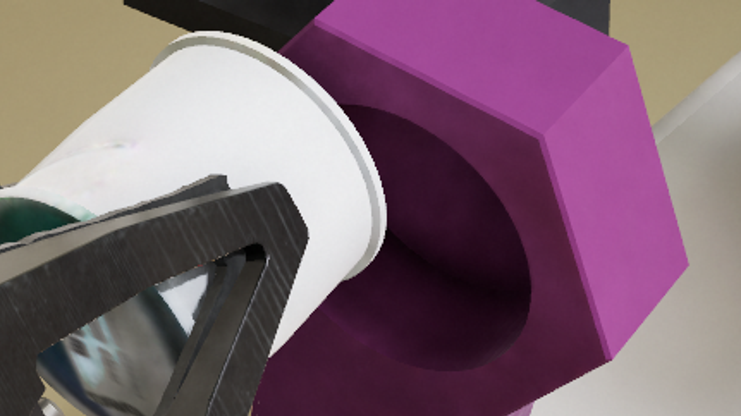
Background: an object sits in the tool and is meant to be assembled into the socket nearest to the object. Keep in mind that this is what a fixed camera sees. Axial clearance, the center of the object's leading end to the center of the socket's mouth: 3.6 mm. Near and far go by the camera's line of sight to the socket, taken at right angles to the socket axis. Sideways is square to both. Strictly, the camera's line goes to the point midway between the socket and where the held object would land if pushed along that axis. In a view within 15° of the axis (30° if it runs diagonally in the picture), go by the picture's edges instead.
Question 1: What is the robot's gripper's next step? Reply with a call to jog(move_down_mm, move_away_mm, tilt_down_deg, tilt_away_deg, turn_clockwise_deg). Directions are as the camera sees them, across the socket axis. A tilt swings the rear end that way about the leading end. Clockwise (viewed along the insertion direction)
jog(24.4, -3.6, 0, -5, 0)
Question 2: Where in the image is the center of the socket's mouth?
(391, 242)
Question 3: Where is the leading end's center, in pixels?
(266, 157)
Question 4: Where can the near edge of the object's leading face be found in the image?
(327, 91)
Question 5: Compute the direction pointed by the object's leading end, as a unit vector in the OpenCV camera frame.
[0.62, -0.60, 0.51]
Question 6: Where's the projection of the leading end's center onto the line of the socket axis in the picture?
(379, 254)
